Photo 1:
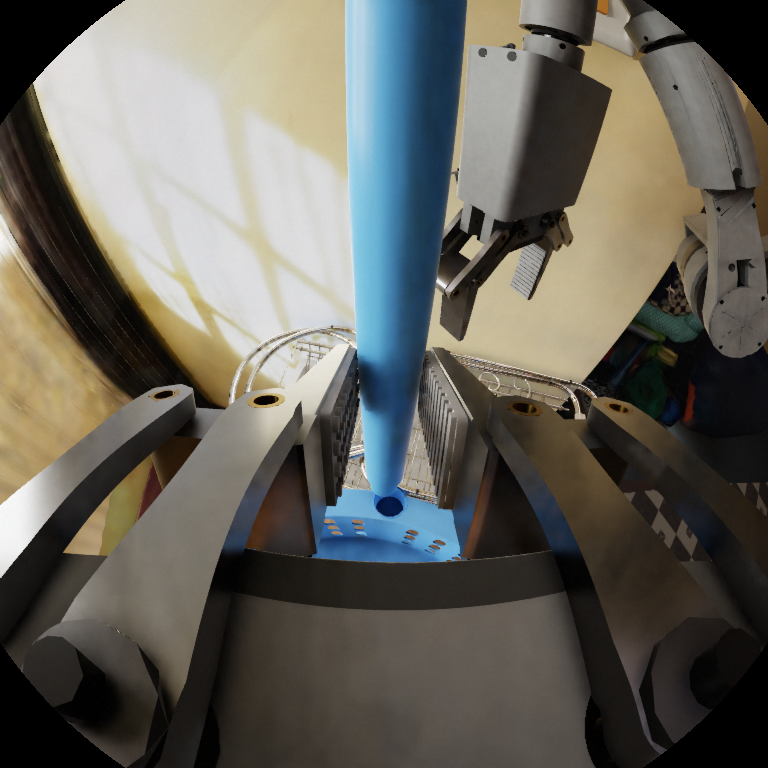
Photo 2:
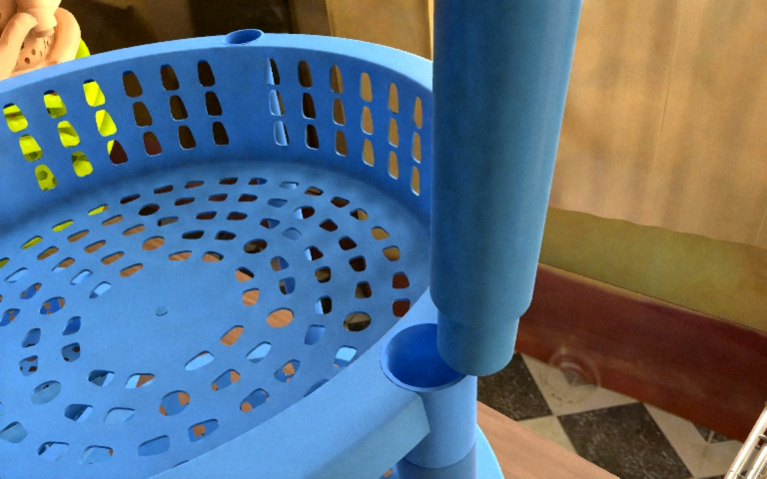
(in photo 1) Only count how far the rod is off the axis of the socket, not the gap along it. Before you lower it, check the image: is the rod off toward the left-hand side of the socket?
Yes

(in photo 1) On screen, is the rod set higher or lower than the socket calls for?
higher

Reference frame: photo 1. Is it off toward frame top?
Yes

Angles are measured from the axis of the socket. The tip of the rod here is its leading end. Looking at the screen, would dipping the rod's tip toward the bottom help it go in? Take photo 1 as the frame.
No
